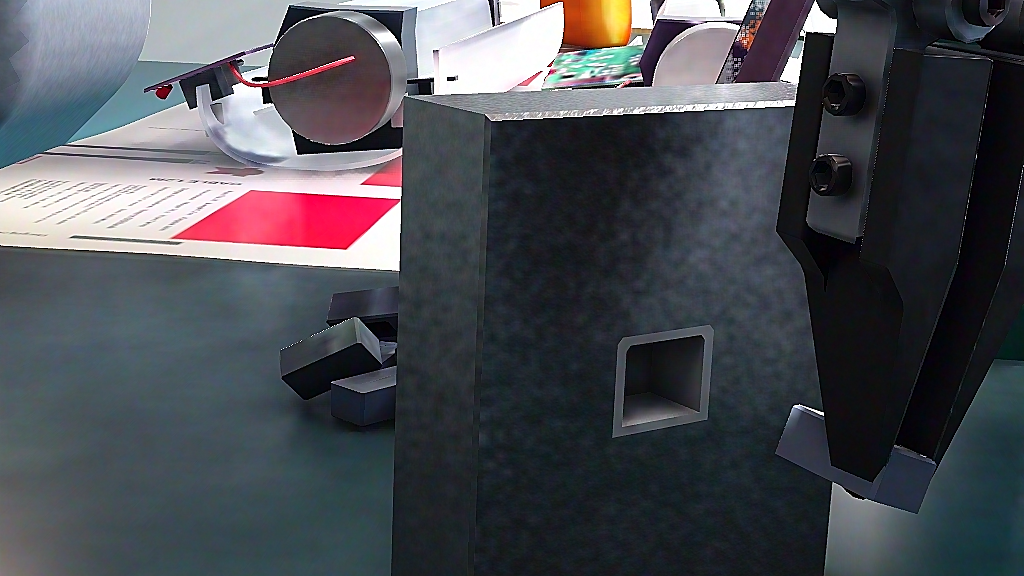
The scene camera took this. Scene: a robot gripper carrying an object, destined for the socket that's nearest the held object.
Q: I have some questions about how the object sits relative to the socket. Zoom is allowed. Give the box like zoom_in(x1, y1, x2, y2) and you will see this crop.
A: zoom_in(504, 56, 1024, 576)
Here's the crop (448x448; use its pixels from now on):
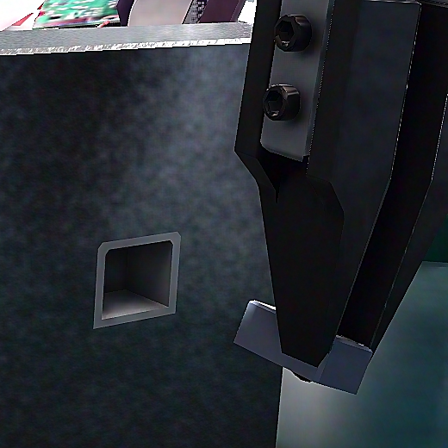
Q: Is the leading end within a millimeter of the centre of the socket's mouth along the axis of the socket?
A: no
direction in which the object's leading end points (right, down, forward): [-0.52, -0.24, 0.82]
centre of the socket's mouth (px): (137, 279)
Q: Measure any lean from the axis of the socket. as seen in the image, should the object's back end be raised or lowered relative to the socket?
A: it should be raised.
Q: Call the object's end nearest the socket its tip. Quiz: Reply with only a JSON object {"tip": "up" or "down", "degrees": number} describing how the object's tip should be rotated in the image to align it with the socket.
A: {"tip": "down", "degrees": 3}
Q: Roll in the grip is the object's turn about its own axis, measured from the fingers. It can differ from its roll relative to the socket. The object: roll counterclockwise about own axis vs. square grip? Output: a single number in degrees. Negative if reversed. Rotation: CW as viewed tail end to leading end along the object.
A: -18
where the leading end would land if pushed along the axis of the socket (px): (180, 294)
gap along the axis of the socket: 19.7 mm
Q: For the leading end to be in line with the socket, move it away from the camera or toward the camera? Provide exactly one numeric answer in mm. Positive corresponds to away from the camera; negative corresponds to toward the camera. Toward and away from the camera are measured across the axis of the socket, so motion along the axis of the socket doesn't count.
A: -11.0
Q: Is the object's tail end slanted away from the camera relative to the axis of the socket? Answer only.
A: no
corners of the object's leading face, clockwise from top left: (247, 297), (289, 311), (273, 354), (230, 341)
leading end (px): (260, 326)
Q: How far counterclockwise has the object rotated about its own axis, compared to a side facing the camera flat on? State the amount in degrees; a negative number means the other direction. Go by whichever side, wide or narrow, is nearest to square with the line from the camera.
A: 5
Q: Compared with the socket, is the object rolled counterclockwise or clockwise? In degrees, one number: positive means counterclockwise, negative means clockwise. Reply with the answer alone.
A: -21
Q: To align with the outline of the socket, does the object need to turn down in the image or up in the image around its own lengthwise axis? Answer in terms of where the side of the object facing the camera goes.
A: down
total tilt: 4°
